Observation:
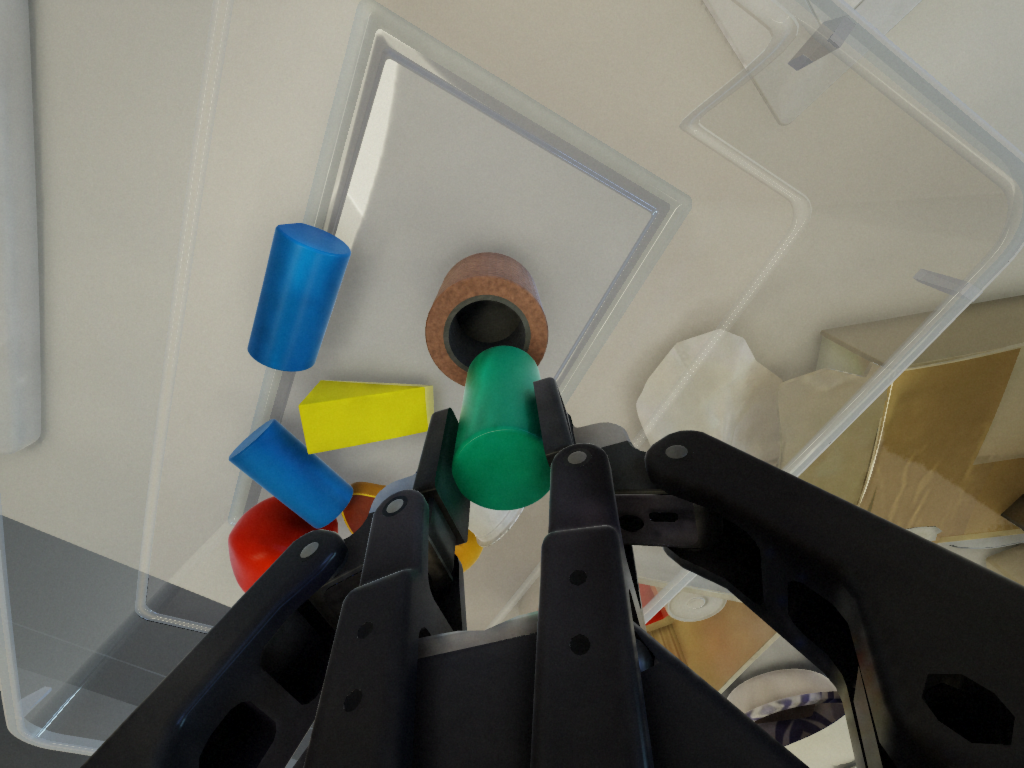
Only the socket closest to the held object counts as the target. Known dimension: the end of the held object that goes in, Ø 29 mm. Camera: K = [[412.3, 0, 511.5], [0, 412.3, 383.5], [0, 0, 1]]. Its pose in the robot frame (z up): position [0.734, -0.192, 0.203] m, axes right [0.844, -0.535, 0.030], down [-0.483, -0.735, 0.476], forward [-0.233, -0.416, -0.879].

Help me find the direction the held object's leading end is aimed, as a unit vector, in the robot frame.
[-0.01, -0.02, -1.00]
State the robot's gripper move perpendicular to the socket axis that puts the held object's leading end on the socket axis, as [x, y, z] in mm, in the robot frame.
[2.5, 15.5, 0.0]
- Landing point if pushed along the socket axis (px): [503, 370]
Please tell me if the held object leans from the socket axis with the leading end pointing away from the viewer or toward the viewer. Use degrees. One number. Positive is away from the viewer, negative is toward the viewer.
1
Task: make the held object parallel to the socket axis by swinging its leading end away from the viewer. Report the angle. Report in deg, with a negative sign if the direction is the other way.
-1
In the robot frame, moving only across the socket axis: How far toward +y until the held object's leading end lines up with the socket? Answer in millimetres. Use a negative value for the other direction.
15.5
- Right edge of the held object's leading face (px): [539, 378]
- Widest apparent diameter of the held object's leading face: 72 px
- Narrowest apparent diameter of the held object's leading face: 63 px
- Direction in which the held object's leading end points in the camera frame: [-0.02, -0.46, 0.89]
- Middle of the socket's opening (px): [487, 337]
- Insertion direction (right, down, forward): [-0.03, -0.48, 0.88]
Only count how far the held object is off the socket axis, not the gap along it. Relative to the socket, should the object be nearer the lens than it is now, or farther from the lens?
Nearer
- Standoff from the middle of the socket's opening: 6.7 mm
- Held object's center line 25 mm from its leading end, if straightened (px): [504, 410]
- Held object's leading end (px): [503, 377]
